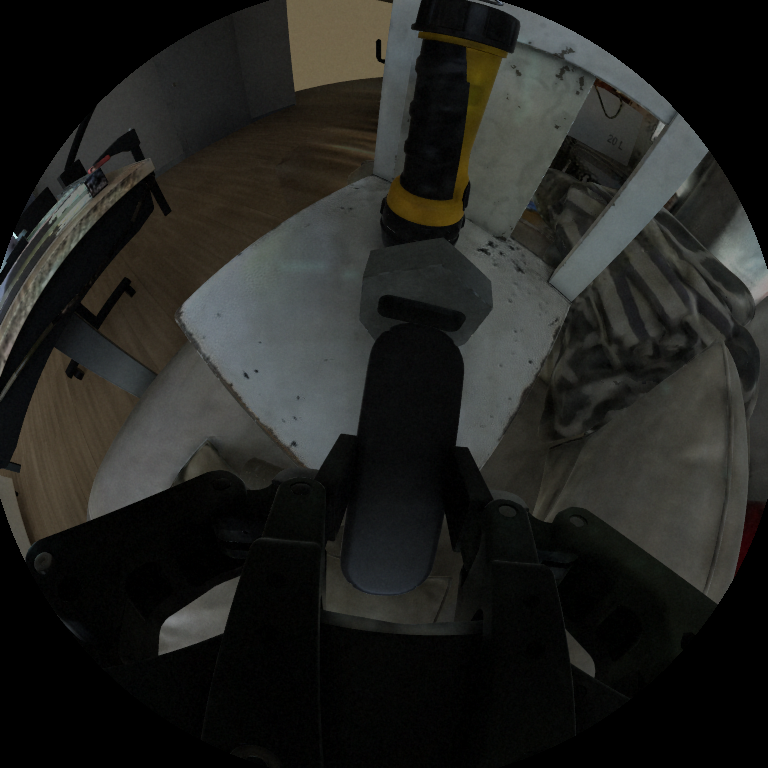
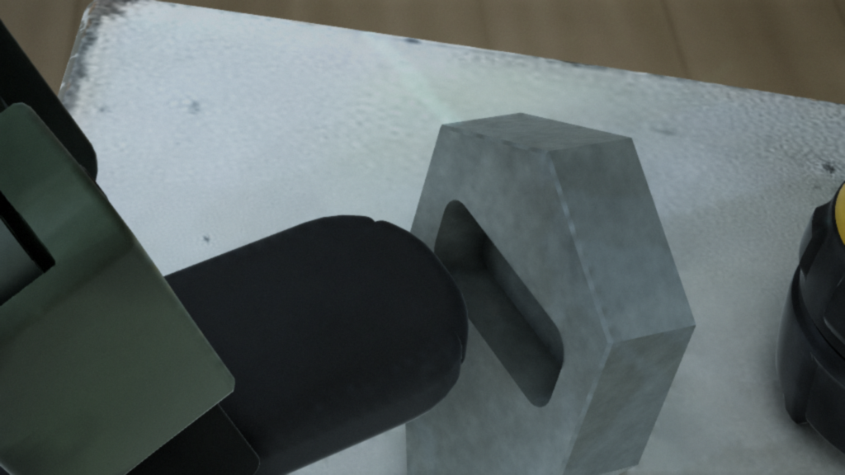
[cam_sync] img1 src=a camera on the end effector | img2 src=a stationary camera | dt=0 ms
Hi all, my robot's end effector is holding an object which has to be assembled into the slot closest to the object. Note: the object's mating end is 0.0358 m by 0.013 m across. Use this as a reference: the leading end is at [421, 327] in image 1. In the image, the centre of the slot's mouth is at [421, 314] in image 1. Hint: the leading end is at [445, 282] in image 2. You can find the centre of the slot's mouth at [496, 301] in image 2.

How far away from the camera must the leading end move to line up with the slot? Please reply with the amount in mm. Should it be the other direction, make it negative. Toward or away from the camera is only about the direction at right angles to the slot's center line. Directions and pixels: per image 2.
4.4
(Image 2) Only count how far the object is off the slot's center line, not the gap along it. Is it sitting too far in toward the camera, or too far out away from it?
Too far in toward the camera
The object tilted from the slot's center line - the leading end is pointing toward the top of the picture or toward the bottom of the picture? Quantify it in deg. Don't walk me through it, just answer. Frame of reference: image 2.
Up, 10 degrees
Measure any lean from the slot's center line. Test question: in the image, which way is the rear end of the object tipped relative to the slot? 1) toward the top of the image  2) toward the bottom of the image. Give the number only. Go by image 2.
2
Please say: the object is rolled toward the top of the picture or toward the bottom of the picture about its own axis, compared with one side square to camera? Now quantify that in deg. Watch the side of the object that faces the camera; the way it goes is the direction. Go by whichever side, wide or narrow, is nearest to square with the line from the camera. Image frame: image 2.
Up, 35 degrees
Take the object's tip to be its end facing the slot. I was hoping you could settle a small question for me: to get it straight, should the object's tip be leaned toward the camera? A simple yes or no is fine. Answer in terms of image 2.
No
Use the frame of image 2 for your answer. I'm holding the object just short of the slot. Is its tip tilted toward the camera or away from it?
Toward the camera.
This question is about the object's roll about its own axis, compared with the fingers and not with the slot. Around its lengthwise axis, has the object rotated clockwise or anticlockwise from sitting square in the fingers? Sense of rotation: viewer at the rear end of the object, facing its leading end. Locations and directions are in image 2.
Clockwise
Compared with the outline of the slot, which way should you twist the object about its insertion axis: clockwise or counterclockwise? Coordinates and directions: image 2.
Twist it counterclockwise.
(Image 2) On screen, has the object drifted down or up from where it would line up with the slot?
Up
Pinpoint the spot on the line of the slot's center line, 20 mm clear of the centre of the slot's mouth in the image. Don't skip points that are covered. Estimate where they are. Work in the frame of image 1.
[416, 352]
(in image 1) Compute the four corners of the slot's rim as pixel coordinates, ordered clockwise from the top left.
[380, 292], [469, 314], [456, 333], [376, 315]
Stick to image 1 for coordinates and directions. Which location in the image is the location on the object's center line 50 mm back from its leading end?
[404, 450]
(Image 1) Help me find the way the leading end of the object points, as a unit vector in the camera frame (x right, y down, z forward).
[0.15, -0.98, 0.15]
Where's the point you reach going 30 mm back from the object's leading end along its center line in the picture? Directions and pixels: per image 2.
[282, 348]
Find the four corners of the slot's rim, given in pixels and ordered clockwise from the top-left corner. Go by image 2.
[451, 188], [570, 344], [542, 419], [428, 263]
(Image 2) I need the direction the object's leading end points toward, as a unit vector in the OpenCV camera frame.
[0.86, -0.34, 0.37]
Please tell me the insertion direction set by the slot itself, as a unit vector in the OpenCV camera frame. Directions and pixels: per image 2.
[0.86, -0.15, 0.49]
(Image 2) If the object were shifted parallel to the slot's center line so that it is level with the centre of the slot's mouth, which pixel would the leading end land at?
[504, 271]
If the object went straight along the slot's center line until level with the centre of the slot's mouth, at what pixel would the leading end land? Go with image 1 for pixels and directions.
[423, 305]
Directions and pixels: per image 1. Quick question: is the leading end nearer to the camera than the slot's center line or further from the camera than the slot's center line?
Nearer
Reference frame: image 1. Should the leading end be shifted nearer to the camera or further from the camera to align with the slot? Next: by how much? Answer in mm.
Further, 6.4 mm
